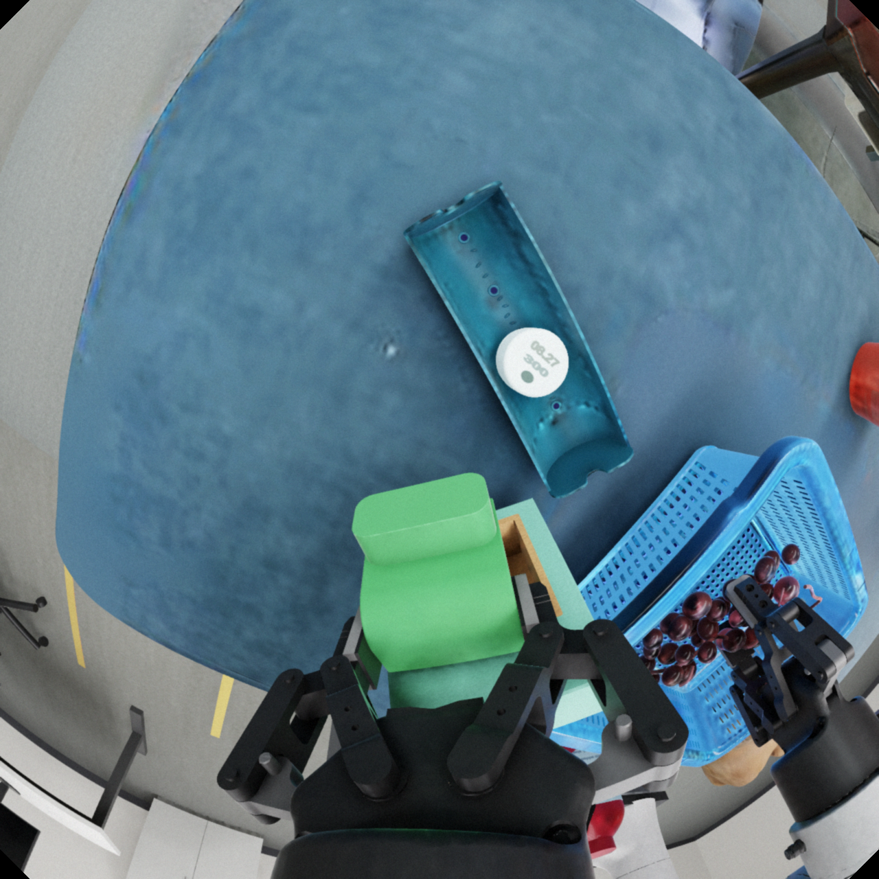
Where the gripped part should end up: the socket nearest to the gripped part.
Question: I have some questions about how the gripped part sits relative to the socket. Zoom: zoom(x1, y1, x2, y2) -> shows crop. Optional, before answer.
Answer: zoom(190, 390, 590, 790)
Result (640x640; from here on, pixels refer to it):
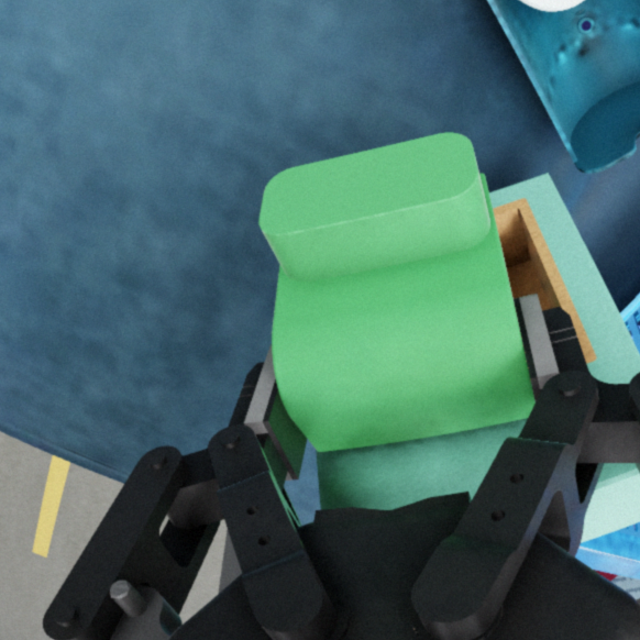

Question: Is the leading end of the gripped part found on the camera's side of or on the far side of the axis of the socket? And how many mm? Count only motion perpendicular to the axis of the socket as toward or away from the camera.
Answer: camera's side, 15.6 mm

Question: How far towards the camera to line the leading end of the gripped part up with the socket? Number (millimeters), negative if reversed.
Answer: -15.6

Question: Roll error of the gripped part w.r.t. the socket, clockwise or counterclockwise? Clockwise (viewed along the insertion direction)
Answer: clockwise

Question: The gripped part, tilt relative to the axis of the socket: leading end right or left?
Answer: left

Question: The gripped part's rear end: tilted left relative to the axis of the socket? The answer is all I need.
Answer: no

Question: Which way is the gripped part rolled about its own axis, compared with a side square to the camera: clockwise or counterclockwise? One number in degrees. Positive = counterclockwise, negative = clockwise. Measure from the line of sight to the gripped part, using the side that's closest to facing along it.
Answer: -15

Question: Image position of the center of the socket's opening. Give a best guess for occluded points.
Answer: (448, 306)

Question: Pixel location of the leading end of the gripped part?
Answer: (417, 348)

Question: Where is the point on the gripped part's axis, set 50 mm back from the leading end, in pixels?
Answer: (372, 239)

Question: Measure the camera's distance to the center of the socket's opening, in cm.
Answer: 22.1 cm

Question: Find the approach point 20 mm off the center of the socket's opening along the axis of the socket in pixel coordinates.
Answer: (433, 268)

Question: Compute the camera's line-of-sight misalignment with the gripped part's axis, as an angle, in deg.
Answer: 37°

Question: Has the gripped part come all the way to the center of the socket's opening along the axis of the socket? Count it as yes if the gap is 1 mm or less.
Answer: no

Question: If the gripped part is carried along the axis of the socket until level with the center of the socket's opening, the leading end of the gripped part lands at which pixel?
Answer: (422, 358)

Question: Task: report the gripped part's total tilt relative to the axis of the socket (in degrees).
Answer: 2°
